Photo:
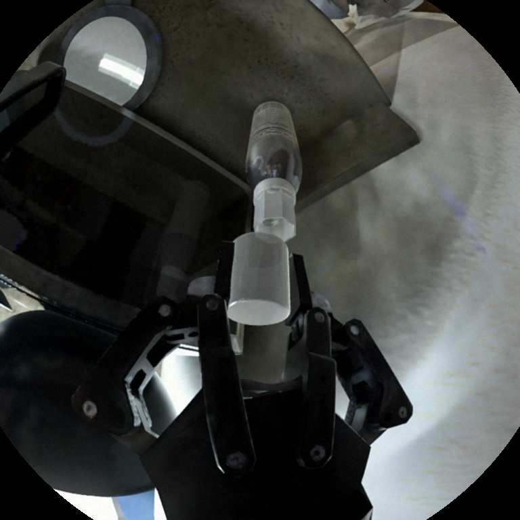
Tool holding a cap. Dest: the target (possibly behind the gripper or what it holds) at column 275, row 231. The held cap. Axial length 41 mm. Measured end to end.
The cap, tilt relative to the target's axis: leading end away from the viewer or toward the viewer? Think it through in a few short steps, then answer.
If it were straight, the cap would be seen about 57° from end-on
It's seen about 50° from end-on
Its rear end leans 57 - 50 = 7° toward the viewer, so its leading end points away from the viewer
=> away

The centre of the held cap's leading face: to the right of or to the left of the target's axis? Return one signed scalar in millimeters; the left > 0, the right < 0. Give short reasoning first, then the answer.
Leading end at [258, 252], target at [275, 231]
Gap along the axis ≈ 19.5 mm
Pushed straight on, it lands at [259, 227]
Its miss has a component of 15.4 px to the left
Scale that way ≈ 1.49 px/mm
Offset = 15.4 / 1.49 = 10.3 mm
=> 10.3

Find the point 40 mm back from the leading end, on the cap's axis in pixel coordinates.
[257, 313]

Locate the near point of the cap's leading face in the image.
[258, 231]

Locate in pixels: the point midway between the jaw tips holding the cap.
[258, 259]

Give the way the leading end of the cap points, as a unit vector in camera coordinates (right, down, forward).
[0.02, -0.79, 0.61]

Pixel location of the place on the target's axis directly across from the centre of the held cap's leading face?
[275, 255]

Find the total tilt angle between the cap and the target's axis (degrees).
7 degrees

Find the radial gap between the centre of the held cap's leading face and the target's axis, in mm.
10.8 mm
